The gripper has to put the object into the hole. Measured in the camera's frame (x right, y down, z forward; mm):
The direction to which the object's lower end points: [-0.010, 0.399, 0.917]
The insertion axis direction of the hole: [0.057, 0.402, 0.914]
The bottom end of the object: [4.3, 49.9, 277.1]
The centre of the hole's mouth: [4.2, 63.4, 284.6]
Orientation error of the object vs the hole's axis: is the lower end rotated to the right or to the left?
Left
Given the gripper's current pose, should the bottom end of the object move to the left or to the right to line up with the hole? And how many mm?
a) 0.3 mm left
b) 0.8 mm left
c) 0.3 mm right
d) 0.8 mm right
b
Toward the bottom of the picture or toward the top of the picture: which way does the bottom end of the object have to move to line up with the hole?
Down
